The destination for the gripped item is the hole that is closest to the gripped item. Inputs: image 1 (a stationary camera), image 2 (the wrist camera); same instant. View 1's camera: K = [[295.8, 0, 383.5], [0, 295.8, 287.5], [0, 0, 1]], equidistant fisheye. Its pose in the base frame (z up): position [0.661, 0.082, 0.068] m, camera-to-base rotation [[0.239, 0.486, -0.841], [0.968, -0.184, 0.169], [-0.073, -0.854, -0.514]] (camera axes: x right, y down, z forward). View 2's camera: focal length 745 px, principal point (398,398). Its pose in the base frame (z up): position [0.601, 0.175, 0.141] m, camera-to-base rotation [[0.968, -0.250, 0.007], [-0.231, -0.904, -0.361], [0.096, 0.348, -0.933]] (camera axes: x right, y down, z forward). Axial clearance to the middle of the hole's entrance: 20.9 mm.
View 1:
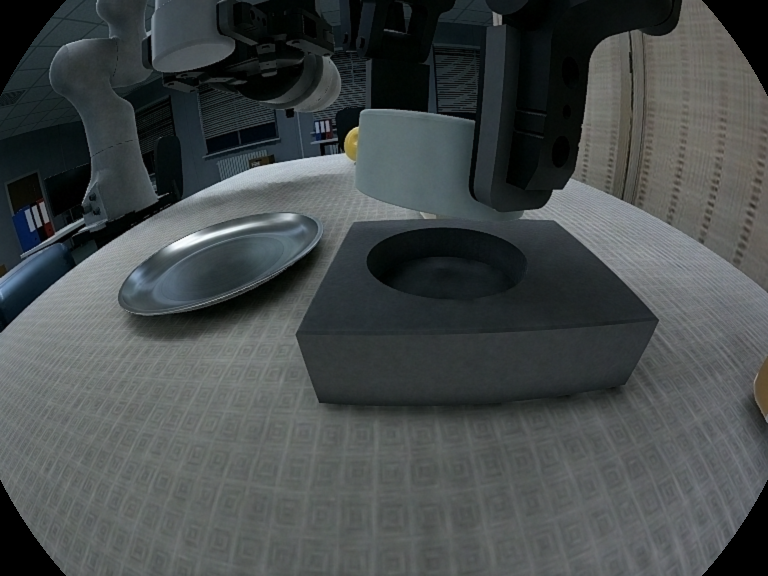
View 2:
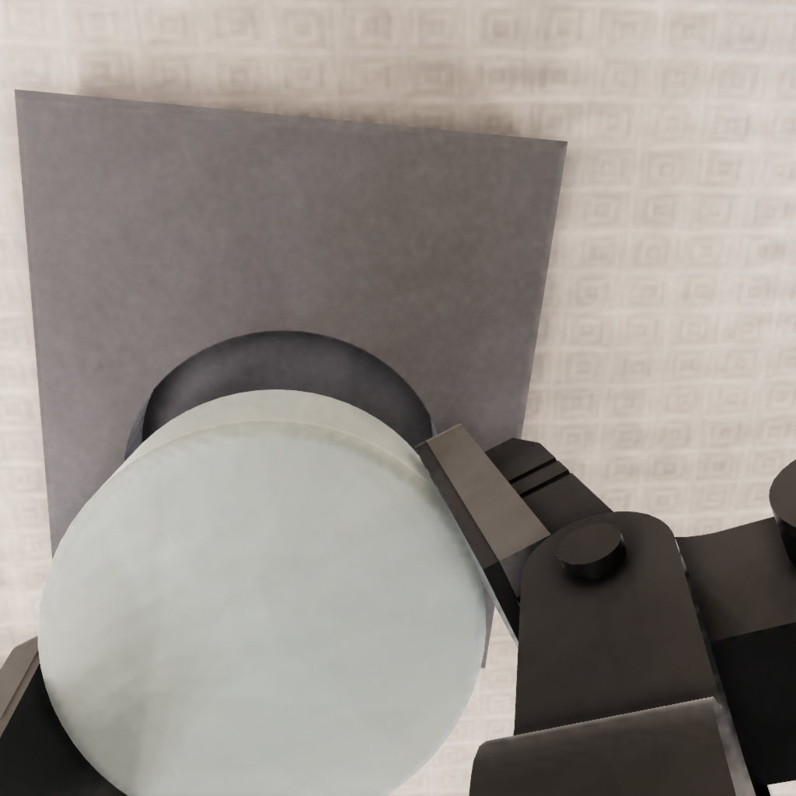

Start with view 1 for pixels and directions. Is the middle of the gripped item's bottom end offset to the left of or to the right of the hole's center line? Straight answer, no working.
left

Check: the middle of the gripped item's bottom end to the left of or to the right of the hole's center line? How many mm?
left, 3 mm

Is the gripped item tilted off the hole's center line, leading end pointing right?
no
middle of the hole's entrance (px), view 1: (447,254)
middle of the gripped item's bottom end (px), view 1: (439,192)
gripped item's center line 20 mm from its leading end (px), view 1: (449,127)
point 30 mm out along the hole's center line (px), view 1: (448,163)
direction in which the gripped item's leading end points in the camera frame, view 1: [-0.10, 0.85, 0.53]
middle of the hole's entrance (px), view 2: (287,483)
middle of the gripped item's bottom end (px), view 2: (278,565)
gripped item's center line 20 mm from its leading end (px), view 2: (270,632)
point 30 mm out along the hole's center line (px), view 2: (277,586)
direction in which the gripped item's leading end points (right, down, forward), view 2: [-0.11, -0.18, 0.98]
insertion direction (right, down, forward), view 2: [-0.10, -0.35, 0.93]
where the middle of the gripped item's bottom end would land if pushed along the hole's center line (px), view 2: (284,496)
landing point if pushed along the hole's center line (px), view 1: (439,254)

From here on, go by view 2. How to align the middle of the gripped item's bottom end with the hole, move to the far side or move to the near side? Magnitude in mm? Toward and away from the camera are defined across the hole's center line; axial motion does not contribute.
near side, 3 mm

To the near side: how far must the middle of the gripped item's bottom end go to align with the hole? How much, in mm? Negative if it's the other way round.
3
